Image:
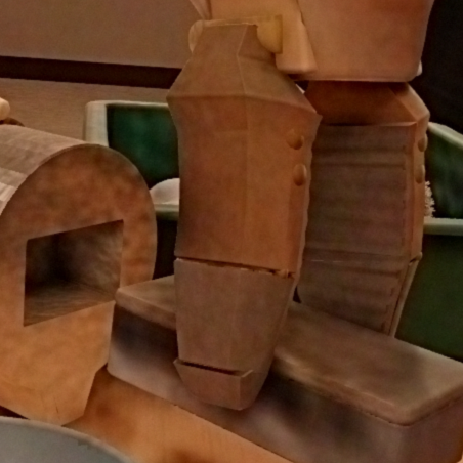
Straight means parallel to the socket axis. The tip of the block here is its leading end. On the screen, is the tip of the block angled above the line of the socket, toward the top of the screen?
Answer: Yes
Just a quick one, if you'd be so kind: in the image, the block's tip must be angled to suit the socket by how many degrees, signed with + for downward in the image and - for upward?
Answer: +3°
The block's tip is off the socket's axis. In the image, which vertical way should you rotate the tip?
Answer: Down
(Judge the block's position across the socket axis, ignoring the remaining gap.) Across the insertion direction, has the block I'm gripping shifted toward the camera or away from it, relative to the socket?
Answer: It has shifted away from the camera.
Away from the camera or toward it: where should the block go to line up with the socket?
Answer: Toward it
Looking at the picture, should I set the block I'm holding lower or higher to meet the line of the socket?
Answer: higher
